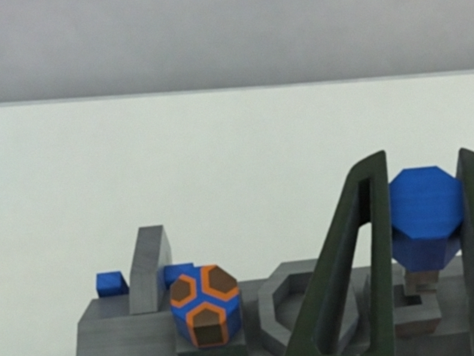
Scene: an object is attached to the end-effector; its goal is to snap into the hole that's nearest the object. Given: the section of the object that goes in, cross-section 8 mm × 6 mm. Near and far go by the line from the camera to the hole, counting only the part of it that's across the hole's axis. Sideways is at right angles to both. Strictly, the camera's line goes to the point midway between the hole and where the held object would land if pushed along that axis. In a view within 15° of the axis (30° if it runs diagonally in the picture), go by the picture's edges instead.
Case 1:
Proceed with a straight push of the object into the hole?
Not yet. Tilt the object's tail end 8° right and 6° away from the camera, pivoting on its leading end. Twist it 7° counterclockwise, as seen from its tail end. Move the object 2.4 mm left and 2.4 mm away from the camera. Then push it straight in.

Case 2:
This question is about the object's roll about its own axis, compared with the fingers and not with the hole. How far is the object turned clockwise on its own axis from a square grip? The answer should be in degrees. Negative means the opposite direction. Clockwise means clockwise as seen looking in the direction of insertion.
-4

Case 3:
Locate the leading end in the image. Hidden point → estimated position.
[419, 283]

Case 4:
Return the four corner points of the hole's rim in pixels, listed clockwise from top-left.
[386, 285], [417, 282], [422, 304], [391, 308]

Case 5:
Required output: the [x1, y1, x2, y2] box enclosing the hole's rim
[386, 282, 422, 308]

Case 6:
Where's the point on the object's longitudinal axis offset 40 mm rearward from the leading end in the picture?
[424, 206]

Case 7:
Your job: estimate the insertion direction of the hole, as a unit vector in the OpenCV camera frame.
[-0.06, 0.51, 0.86]

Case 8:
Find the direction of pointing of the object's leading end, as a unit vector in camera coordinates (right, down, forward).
[0.10, 0.47, 0.88]

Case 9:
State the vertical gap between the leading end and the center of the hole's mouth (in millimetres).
14.3 mm

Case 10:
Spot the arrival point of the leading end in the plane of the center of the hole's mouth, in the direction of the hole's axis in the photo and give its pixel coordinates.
[409, 306]
